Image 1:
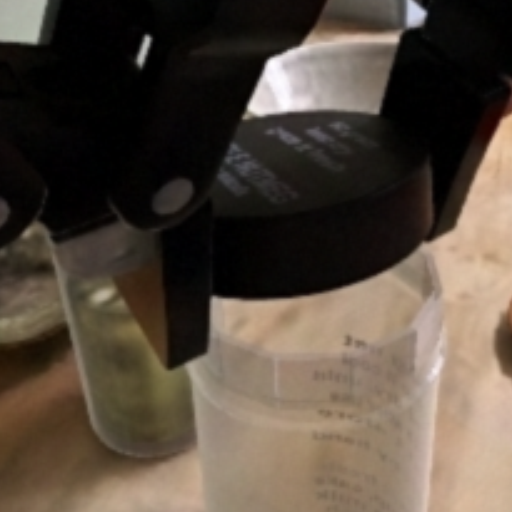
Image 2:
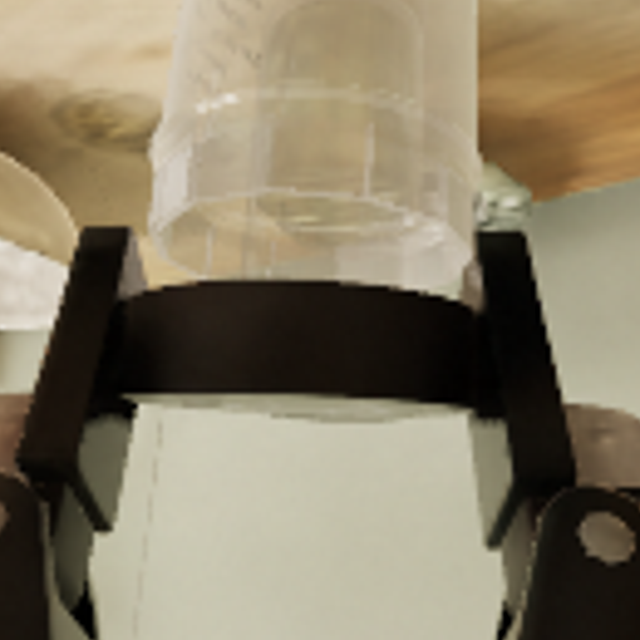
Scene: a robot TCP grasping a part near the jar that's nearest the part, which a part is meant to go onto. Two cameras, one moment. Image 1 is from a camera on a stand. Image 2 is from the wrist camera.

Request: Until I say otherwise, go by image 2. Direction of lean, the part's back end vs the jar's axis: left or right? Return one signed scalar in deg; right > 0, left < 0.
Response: 1
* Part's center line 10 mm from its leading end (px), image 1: (283, 172)
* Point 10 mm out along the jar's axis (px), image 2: (303, 327)
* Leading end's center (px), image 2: (301, 314)
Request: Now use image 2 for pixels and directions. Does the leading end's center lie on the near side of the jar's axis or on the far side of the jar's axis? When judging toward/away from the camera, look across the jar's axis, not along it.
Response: Far side
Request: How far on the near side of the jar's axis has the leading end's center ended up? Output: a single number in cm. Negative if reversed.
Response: -0.83
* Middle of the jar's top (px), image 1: (314, 272)
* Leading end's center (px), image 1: (290, 223)
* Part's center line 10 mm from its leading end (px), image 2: (298, 383)
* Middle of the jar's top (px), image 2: (307, 257)
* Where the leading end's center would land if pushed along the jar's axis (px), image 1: (291, 250)
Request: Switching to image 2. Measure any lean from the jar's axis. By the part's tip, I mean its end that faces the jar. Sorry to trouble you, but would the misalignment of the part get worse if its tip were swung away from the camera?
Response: No
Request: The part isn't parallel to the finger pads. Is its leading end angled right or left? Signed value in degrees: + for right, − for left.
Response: 1
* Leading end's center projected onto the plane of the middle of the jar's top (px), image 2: (303, 276)
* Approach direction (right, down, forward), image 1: [0.02, 0.90, 0.44]
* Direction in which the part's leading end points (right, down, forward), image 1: [0.11, 0.93, 0.36]
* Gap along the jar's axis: 0.57 cm
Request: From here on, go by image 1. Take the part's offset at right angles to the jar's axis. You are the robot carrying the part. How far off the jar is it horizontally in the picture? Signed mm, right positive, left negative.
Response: -3.8 mm
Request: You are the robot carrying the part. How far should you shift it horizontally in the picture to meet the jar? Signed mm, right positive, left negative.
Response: +3.8 mm
